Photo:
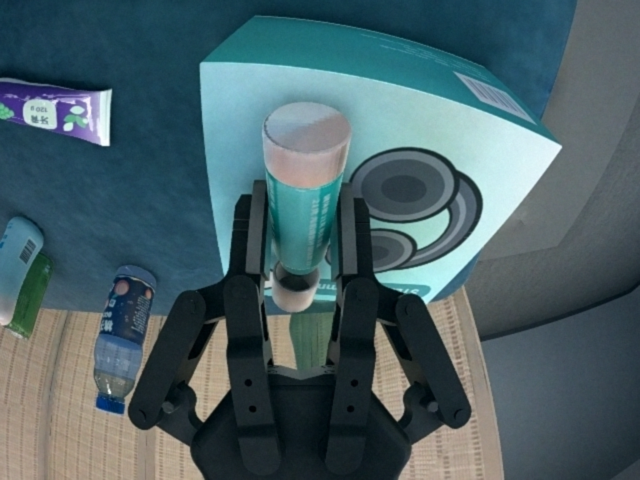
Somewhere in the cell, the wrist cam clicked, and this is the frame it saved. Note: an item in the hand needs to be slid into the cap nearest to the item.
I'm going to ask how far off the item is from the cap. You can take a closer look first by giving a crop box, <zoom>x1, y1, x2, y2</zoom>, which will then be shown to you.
<zoom>180, 80, 430, 330</zoom>
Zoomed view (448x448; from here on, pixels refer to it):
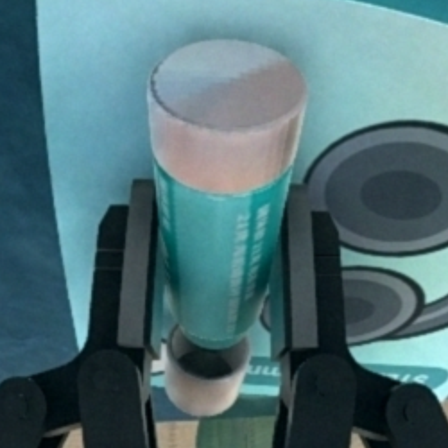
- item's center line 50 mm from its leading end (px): [220, 198]
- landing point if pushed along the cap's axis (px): [210, 337]
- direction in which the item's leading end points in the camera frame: [-0.08, 0.51, 0.86]

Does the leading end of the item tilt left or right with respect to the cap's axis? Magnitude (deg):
right, 4°
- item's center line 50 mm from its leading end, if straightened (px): [242, 179]
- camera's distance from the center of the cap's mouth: 15.4 cm
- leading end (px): [214, 315]

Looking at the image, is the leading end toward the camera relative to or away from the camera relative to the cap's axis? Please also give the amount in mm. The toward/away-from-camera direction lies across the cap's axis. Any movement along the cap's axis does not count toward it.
away, 2 mm

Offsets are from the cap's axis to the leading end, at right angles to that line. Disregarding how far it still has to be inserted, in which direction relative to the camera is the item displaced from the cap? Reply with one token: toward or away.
away

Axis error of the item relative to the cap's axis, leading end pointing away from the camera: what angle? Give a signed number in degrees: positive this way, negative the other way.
8

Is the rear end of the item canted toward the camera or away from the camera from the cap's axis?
toward
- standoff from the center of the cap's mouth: 12 mm
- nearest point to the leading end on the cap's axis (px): [213, 322]
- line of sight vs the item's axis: 28°
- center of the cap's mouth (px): [209, 344]
